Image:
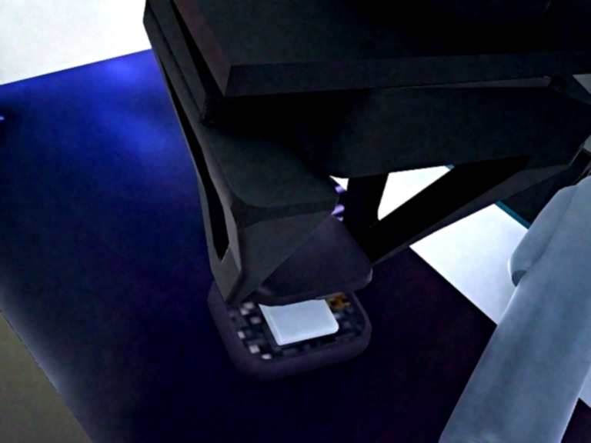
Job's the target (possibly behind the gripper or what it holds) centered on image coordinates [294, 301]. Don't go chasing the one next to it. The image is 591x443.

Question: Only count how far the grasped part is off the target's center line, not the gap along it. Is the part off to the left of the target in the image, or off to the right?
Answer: It's off to the left.

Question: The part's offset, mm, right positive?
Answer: -4.4 mm

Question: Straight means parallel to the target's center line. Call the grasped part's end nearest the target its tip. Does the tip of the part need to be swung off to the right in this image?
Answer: No.

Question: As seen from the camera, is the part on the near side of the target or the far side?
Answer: far

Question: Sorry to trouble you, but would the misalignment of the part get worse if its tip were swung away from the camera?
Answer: No

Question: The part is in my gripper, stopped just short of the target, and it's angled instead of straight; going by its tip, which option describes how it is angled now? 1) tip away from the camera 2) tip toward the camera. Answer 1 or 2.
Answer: 2

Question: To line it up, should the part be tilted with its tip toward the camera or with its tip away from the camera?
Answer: Tilt it 5° with its tip away from the camera.
